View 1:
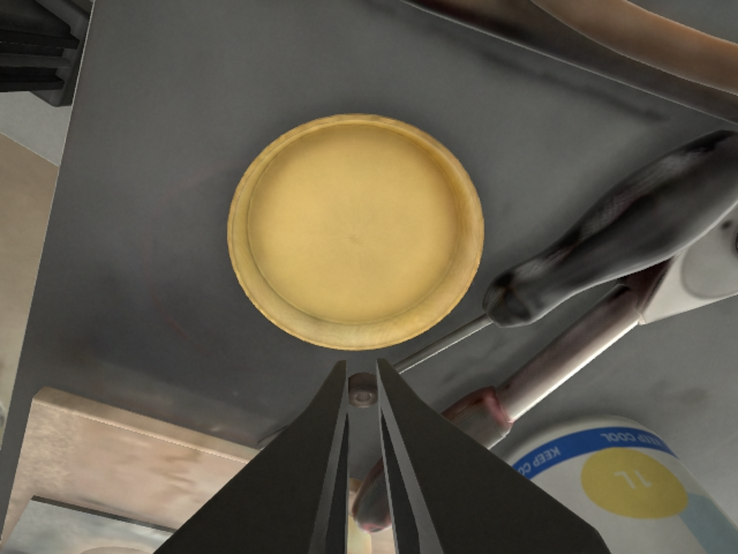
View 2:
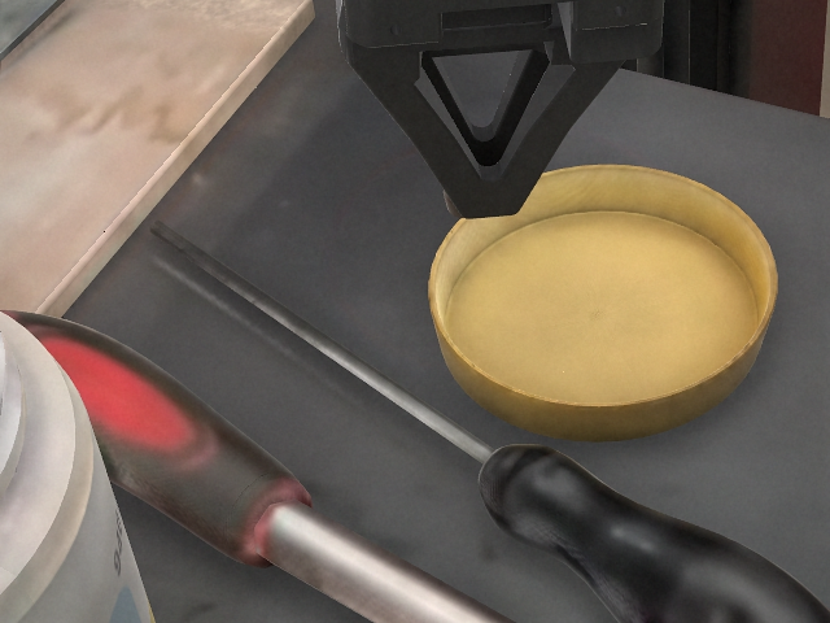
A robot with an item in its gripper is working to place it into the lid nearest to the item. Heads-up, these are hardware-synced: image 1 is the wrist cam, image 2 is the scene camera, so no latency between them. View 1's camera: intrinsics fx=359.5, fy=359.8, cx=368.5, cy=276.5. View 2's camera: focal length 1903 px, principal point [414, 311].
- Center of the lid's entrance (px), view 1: [358, 252]
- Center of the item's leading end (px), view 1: [362, 382]
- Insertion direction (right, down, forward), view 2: [0.09, 0.70, 0.70]
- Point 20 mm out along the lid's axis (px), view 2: [598, 222]
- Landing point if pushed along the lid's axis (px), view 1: [359, 325]
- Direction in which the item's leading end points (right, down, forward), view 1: [-0.06, -0.60, 0.80]
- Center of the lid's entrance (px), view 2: [600, 277]

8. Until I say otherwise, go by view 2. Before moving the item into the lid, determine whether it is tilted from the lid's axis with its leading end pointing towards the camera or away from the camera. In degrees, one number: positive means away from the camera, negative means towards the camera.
1

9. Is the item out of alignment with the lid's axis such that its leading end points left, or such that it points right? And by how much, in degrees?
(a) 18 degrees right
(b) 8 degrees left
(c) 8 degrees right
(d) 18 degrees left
c

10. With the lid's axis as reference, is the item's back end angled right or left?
Left

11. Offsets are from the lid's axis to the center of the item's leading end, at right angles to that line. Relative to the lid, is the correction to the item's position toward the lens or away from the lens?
Away from the lens

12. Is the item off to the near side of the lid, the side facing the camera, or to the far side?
near
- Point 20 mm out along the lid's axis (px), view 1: [359, 279]

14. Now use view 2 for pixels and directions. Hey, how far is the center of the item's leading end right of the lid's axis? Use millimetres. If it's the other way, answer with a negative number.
-32

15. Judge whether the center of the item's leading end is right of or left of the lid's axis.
Left
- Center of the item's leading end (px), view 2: [470, 203]
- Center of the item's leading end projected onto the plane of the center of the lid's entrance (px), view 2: [479, 291]

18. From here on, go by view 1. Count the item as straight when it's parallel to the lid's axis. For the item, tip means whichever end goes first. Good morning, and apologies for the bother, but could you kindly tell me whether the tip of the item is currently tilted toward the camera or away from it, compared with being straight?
Toward
